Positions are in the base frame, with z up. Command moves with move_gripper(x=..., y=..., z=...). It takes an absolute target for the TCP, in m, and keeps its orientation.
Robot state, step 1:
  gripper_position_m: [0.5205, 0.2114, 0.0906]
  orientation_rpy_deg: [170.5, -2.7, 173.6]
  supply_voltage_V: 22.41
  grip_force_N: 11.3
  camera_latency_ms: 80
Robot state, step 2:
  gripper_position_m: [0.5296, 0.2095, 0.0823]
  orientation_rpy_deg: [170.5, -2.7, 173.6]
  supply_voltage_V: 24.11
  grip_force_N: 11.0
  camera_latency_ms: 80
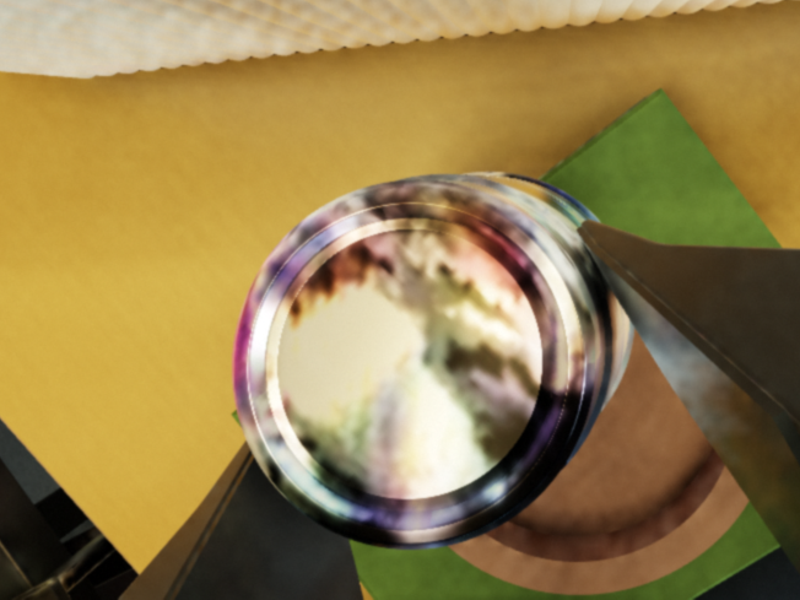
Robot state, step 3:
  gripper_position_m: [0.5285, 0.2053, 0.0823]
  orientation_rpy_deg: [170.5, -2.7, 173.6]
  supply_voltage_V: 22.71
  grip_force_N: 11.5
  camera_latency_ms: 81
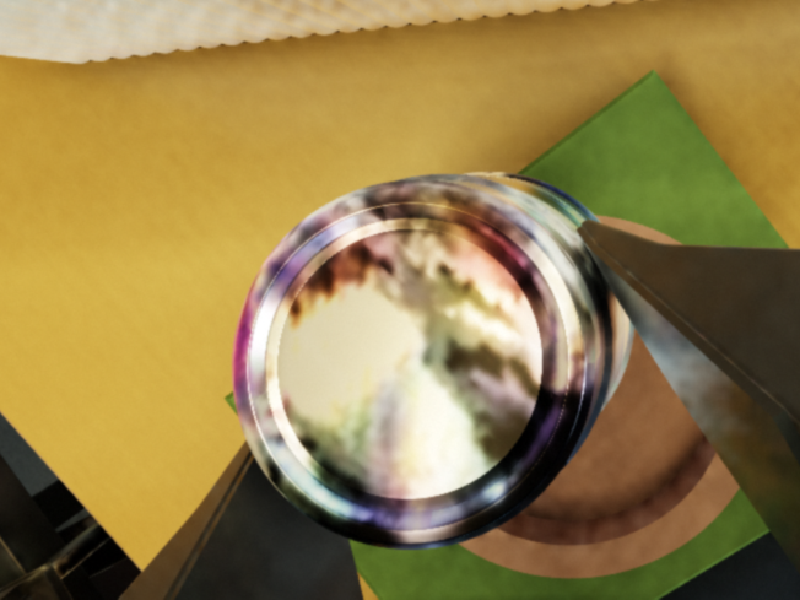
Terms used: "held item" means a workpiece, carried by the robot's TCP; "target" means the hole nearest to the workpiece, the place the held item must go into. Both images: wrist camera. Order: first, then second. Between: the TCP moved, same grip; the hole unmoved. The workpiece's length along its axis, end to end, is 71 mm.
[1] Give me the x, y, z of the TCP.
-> [0.5285, 0.2053, 0.0823]
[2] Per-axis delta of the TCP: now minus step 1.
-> [0.0080, -0.0061, -0.0083]
